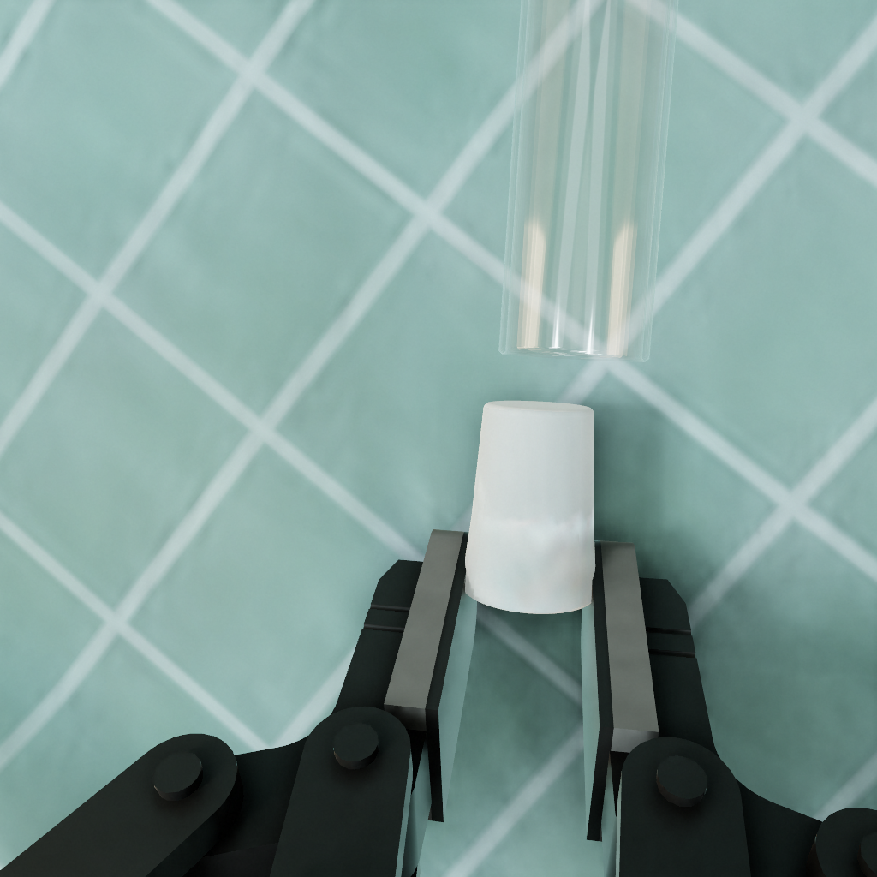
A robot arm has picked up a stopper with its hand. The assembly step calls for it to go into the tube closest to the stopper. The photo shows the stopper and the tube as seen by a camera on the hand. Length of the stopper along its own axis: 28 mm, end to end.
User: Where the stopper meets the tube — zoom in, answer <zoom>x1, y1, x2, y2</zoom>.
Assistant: <zoom>410, 280, 760, 630</zoom>
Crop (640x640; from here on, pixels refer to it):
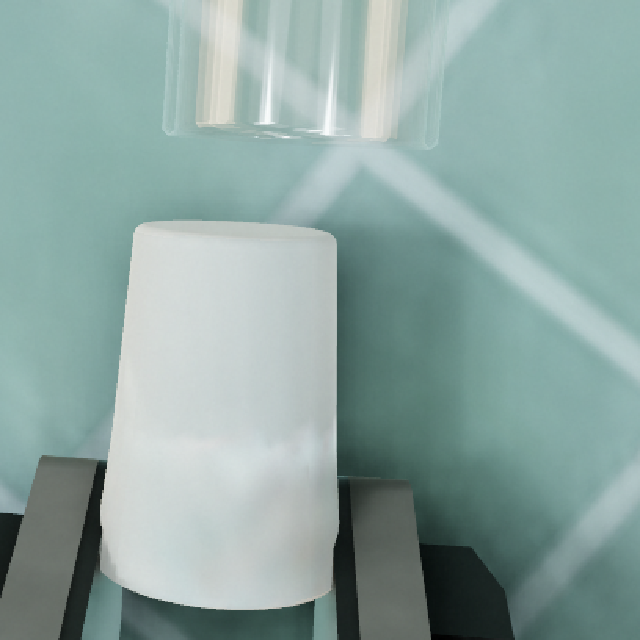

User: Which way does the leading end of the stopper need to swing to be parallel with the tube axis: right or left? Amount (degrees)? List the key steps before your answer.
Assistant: Leading end at [235, 227]
20 mm back along its center line: [221, 474]
If it were straight, that would be at [218, 476]
The difference has a component of 2.8 px right
At about 12.52 px/mm, that's 2.8 / 12.52 = 0.2 mm
Its rear end leans asin(0.2 / 20) = 1° that way, so its leading end points left
=> right, 1 deg

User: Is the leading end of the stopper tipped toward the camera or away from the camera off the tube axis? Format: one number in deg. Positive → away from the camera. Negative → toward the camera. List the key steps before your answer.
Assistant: If it were straight, the stopper would be seen about 92° from end-on
It's seen about 94° from end-on
Its rear end leans 94 - 92 = 2° away from the camera, so its leading end points toward the camera
=> -2

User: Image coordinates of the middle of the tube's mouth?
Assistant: [297, 140]

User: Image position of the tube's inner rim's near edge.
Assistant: [300, 136]

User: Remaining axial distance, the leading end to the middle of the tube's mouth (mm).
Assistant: 7.0 mm

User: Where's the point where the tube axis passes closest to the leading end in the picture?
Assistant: [290, 235]

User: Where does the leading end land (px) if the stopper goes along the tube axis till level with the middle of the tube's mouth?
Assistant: [241, 139]
